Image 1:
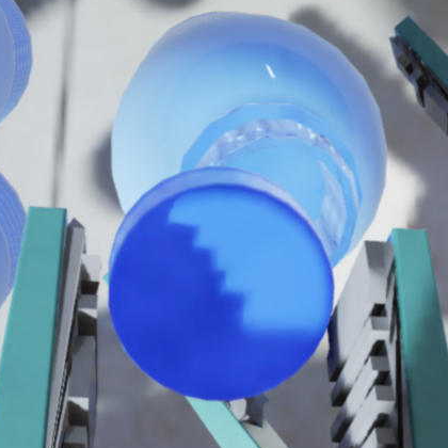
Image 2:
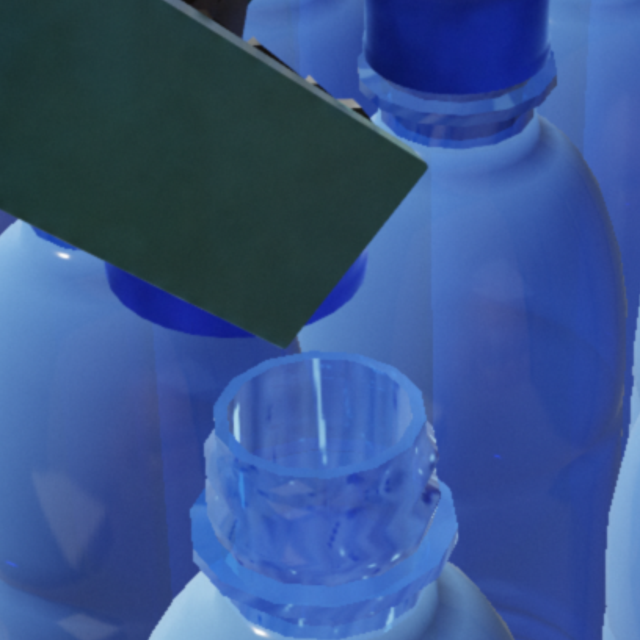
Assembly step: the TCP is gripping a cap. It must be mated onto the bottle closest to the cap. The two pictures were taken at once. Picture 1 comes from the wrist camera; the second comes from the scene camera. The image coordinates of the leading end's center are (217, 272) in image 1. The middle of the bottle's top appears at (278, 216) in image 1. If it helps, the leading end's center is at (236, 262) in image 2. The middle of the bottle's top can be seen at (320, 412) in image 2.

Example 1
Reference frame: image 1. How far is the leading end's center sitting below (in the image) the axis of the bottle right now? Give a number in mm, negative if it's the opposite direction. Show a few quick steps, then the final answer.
Leading end at (217, 272), bottle at (278, 216)
Gap along the axis ≈ 16.5 mm
Pushed straight on, it lands at (213, 244)
Its miss has a component of 26.8 px down in the image
Scale that way ≈ 6.43 px/mm
Offset = 26.8 / 6.43 = 4.2 mm
So: 4.2
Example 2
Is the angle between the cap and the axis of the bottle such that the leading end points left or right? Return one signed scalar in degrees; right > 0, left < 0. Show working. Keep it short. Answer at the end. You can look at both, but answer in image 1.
Leading end at (217, 272)
10 mm back along its center line: (222, 291)
If it were straight, that would be at (220, 292)
The difference has a component of 1.6 px right
At about 7.92 px/mm, that's 1.6 / 7.92 = 0.2 mm
Its rear end leans asin(0.2 / 10) = 1° that way, so its leading end points left
So: -1
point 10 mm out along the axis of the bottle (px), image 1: (285, 230)
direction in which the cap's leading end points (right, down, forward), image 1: [-0.15, -0.24, 0.96]
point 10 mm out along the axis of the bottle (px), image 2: (317, 339)
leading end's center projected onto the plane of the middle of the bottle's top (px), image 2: (244, 381)
